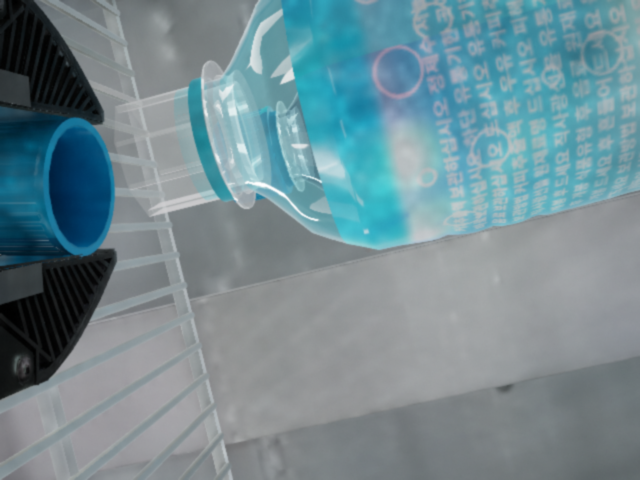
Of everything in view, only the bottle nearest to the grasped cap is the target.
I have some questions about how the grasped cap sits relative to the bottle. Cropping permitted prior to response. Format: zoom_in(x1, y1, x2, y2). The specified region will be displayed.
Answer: zoom_in(0, 30, 320, 350)
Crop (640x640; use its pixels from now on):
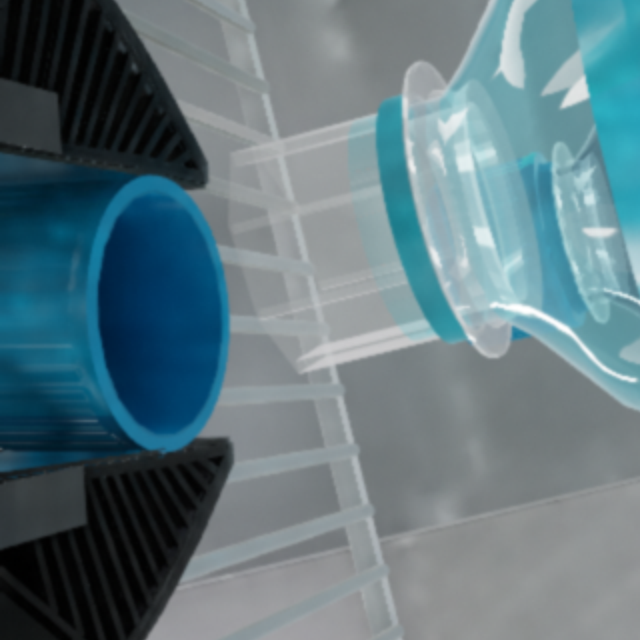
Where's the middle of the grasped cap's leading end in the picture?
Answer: (165, 315)
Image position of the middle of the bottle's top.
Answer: (278, 259)
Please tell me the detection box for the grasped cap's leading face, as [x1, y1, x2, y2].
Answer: [88, 174, 229, 453]
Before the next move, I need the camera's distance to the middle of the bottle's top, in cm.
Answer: 17.2 cm
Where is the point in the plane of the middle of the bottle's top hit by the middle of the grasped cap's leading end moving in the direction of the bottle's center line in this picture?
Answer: (298, 280)
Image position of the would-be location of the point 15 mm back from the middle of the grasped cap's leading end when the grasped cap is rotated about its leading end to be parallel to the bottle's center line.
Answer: (44, 346)
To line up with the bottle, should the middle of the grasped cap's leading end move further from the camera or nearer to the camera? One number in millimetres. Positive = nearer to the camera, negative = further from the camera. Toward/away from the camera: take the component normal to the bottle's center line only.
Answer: 4.6
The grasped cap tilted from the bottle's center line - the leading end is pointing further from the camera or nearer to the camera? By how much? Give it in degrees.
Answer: 6 degrees nearer
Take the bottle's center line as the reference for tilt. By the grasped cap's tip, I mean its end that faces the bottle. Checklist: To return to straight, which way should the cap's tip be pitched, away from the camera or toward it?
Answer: The tip should be pitched 6° away from the camera.
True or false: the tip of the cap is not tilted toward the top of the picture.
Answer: True
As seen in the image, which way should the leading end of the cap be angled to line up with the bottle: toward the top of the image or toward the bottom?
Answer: top
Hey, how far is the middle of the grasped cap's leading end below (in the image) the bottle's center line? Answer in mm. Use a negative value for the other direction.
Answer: 2.7
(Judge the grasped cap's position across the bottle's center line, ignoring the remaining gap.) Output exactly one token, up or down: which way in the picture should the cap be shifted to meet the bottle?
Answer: up
